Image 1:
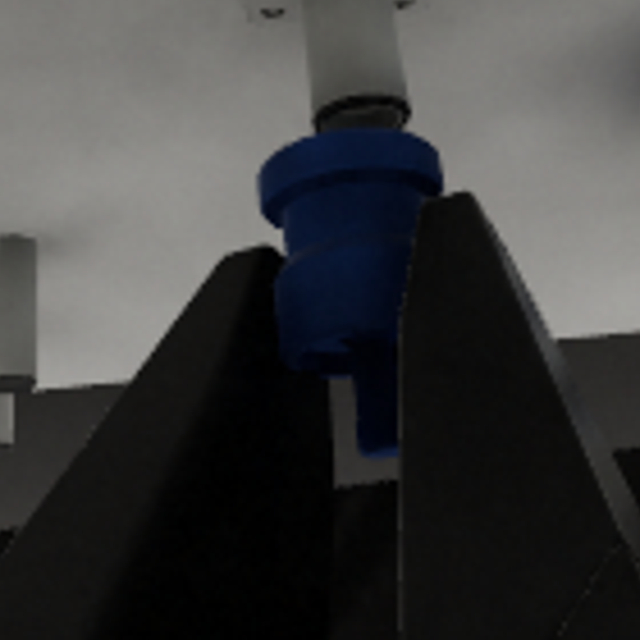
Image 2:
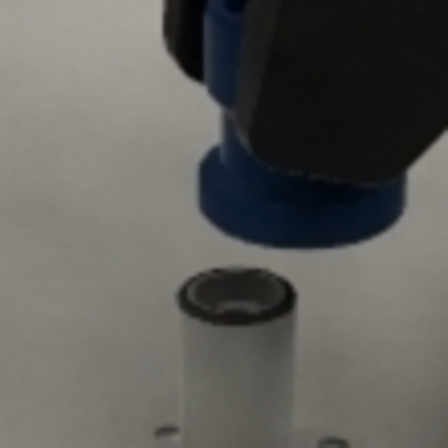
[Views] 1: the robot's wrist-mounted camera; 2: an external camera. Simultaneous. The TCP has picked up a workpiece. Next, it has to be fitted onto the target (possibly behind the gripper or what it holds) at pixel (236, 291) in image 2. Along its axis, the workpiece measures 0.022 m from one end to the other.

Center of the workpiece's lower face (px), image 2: (301, 208)
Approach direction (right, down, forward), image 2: [0.00, 0.93, 0.37]
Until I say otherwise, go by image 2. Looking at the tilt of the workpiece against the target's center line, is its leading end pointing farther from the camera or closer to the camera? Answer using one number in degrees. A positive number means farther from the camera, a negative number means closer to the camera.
0
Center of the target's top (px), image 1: (362, 123)
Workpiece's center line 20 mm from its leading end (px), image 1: (379, 422)
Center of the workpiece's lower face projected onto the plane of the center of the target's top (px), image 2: (301, 281)
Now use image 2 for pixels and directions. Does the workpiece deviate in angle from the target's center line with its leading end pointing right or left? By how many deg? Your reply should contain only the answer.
0°
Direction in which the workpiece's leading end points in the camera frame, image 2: [-0.01, 0.93, 0.37]
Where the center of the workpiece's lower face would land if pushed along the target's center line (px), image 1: (339, 101)
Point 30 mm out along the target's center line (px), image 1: (413, 493)
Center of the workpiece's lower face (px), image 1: (347, 165)
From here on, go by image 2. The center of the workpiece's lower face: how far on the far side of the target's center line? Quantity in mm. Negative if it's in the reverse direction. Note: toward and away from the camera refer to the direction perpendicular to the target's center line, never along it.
1
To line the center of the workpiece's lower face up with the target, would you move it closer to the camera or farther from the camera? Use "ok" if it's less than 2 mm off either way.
ok
